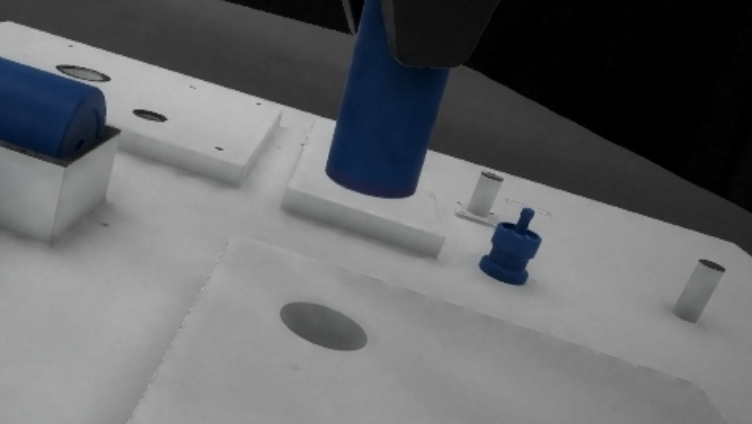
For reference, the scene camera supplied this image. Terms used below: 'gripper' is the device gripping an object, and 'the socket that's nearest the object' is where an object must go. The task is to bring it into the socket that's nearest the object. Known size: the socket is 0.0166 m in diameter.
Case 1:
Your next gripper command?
Tilt the object's top 4° right, pivoting on its leading end. Shift the object 1 mm right and 1 mm to the near side. Then push it straight in.

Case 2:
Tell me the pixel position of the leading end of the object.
(369, 182)

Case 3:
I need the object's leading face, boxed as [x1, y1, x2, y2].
[324, 166, 414, 200]

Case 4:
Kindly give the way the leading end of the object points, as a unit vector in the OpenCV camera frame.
[-0.18, 0.92, 0.36]

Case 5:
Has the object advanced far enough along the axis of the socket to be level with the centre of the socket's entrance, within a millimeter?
No

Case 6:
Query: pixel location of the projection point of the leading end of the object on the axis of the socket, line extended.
(373, 186)

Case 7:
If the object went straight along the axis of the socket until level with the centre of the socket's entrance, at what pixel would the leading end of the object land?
(320, 320)
